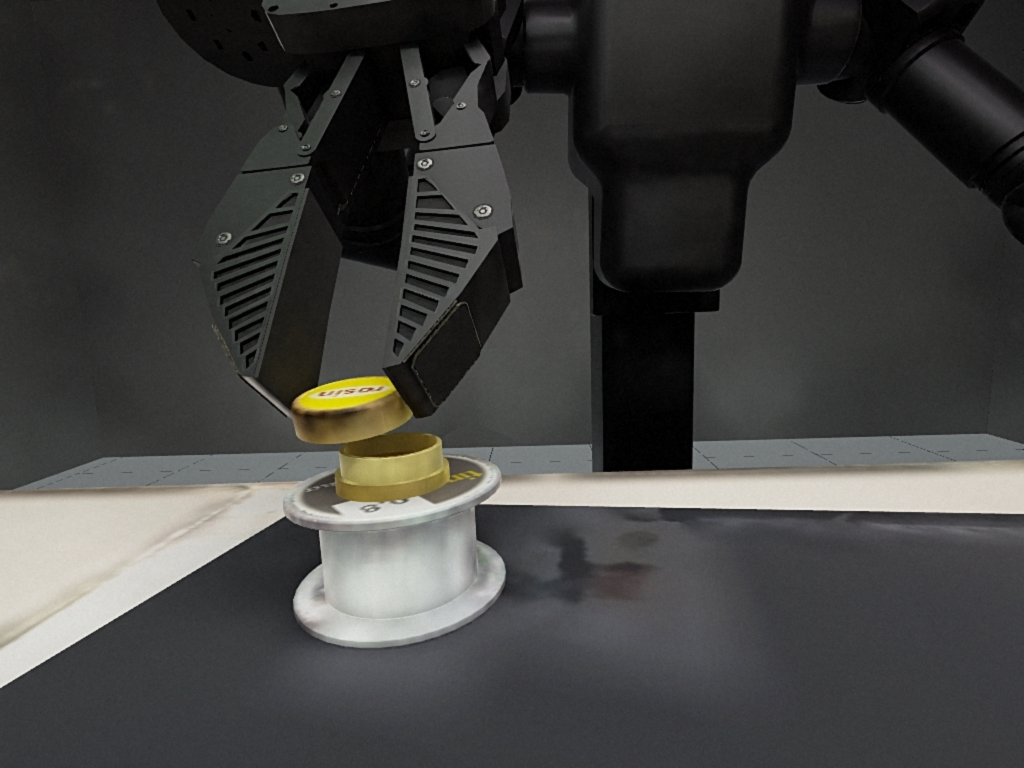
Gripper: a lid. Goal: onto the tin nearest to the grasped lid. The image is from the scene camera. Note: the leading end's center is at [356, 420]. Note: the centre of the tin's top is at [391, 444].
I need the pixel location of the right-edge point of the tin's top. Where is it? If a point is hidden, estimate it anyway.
[441, 438]

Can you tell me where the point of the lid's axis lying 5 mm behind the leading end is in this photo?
[352, 402]

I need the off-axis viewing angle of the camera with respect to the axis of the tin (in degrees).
76

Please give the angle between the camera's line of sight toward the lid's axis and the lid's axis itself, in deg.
71

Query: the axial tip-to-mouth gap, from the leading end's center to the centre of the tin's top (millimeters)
7

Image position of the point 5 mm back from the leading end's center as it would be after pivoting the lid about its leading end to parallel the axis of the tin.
[354, 401]

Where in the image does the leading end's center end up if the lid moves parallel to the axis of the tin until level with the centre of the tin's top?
[358, 446]

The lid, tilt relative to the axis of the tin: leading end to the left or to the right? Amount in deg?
6° right

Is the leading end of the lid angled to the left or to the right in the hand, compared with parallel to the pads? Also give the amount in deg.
0°

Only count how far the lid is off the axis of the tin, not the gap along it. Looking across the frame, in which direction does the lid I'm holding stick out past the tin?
To the left.

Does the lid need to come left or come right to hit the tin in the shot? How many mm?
Right, 8 mm

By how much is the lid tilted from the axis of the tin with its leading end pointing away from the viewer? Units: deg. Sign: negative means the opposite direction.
8
